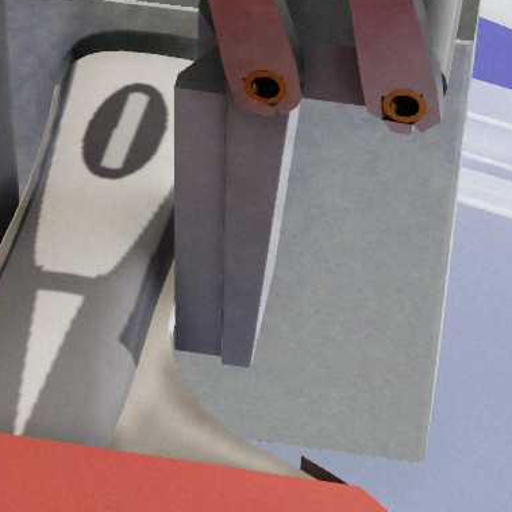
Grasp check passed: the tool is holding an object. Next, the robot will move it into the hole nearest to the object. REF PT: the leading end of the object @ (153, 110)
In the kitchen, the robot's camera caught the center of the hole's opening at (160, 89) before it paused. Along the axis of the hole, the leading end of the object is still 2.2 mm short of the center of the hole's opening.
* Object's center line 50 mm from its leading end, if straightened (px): (96, 303)
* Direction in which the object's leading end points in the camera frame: [0.15, -0.53, 0.83]
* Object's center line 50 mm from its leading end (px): (91, 270)

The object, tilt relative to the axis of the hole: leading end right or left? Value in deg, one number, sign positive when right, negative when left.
3

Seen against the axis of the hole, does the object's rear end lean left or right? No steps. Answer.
Left

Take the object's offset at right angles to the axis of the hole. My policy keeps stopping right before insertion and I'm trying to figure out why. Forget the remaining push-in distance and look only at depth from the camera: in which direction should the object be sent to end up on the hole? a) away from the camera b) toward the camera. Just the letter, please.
b

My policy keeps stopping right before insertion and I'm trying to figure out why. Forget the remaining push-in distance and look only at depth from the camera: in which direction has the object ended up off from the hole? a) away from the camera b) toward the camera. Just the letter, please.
a
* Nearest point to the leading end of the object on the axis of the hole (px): (157, 97)

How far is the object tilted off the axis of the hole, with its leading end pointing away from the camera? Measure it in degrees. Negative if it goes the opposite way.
7

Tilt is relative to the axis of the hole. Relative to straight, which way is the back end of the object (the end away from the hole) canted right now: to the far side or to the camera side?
Camera side
